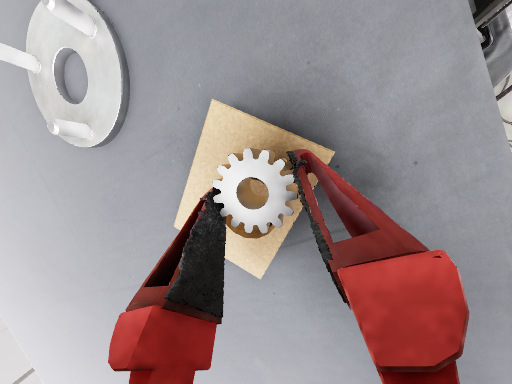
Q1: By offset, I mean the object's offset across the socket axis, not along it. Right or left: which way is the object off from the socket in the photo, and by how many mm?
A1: Right, 12 mm

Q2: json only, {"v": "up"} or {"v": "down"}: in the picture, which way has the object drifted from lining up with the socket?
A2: {"v": "up"}

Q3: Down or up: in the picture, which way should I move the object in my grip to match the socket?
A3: down

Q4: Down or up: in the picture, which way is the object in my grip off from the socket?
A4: up
